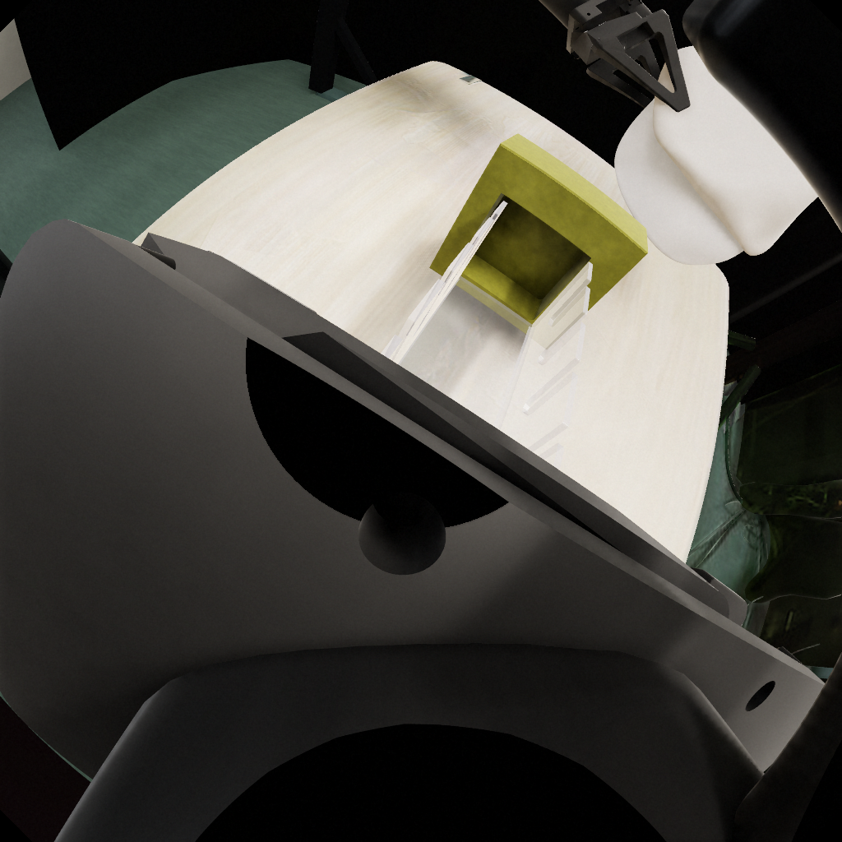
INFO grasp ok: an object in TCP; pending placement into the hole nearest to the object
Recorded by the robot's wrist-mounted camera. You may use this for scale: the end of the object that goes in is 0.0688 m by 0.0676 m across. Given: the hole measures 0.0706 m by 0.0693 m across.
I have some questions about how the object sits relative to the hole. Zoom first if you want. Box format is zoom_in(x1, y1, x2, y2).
zoom_in(320, 60, 660, 400)
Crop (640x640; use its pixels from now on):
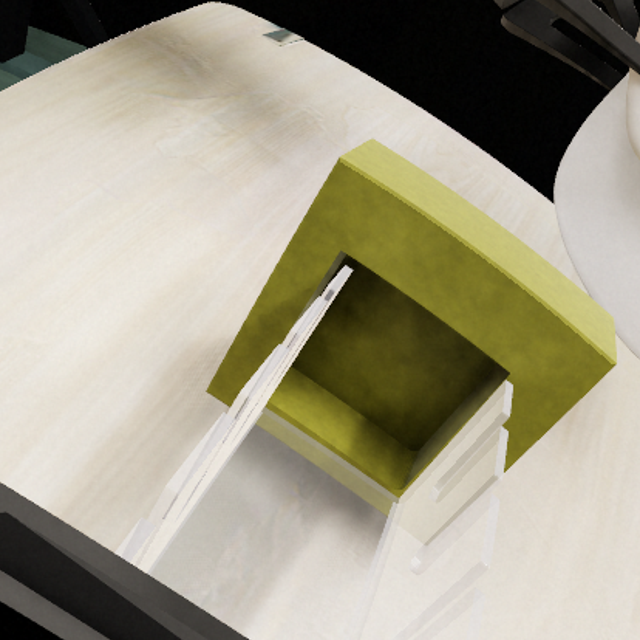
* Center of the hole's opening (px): (374, 379)
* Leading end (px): (377, 393)
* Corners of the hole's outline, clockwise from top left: (340, 250), (510, 373), (399, 493), (252, 391)
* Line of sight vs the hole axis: 30 degrees
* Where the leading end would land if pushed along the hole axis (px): (381, 386)
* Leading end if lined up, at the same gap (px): (370, 386)
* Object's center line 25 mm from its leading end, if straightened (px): (358, 427)
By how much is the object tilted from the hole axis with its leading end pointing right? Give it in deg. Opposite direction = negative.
-2
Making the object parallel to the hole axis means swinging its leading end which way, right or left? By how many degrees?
2 degrees right
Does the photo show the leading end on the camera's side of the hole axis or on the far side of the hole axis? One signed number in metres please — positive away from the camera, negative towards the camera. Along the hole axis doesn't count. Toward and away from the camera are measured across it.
0.0010
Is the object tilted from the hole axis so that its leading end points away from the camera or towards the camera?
Away
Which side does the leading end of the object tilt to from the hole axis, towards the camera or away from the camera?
Away
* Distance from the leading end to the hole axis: 0.0036 m
